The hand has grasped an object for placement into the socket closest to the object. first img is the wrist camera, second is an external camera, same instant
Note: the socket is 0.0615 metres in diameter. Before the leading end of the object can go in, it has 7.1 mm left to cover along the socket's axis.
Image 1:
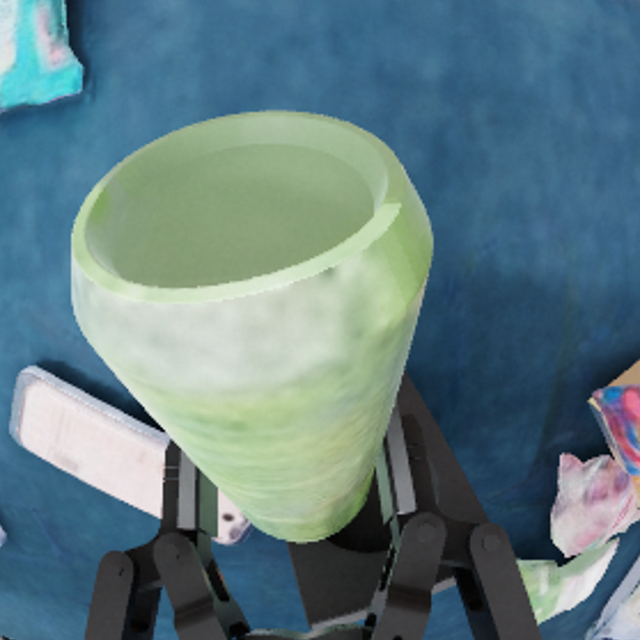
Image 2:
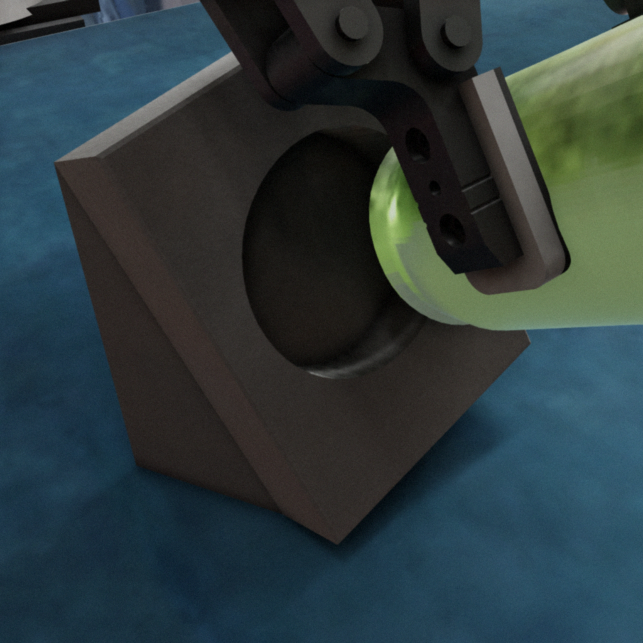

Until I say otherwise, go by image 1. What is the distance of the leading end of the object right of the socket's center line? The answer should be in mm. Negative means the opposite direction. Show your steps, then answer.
Leading end at [303, 483], socket at [370, 487]
Gap along the axis ≈ 7.1 mm
Pushed straight in, it lands at [305, 490]
Its miss has a component of 64.5 px left
Scale that way ≈ 2.24 px/mm
Offset = 64.5 / 2.24 = 28.8 mm
Answer: -28.8

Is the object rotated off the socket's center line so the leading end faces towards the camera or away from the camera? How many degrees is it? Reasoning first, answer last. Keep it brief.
If it were straight, the object would be seen about 28° from end-on
It's seen about 17° from end-on
Its back end leans 28 - 17 = 11° towards the camera, so its leading end points away from the camera
Answer: away, 11°

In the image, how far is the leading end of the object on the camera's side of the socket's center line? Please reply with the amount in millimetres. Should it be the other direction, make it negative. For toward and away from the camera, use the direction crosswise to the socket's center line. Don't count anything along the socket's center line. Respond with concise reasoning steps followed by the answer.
Image 1: leading end at [303, 483], socket at [370, 487]
Image 2: leading end at [456, 222], socket at [352, 254]
Let g be the gap along the axis, d the offset away from image 1's camera, and s the offset to the right in image 1
s ≈ -28.8 mm
In image 1 it looks 2.7 mm out along the axis: 0.44 g + 0.89 d + 0.16 s = 2.7
In image 2 it looks -10.3 mm across the axis (down is positive): 0.87 d + 0.5 s = -10.3
Solving: g = 7.1 mm, d = 4.7 mm
Answer: -4.7

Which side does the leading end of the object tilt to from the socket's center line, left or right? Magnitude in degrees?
left, 3°
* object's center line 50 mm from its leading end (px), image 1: [293, 442]
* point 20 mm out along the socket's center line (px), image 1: [370, 466]
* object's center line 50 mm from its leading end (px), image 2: [608, 187]
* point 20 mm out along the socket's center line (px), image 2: [406, 258]
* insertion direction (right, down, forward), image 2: [-0.58, -0.11, 0.81]
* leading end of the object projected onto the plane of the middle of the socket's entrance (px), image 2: [437, 221]
